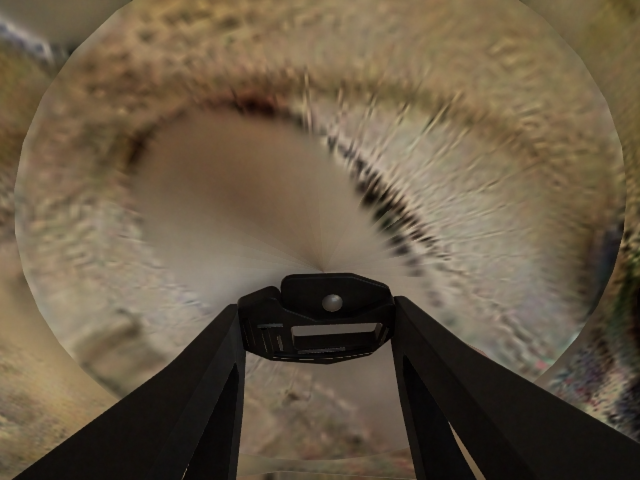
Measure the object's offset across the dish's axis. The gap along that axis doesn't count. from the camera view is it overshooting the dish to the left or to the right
to the left
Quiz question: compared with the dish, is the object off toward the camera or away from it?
Away from it
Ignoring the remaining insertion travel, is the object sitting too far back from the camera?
Yes.
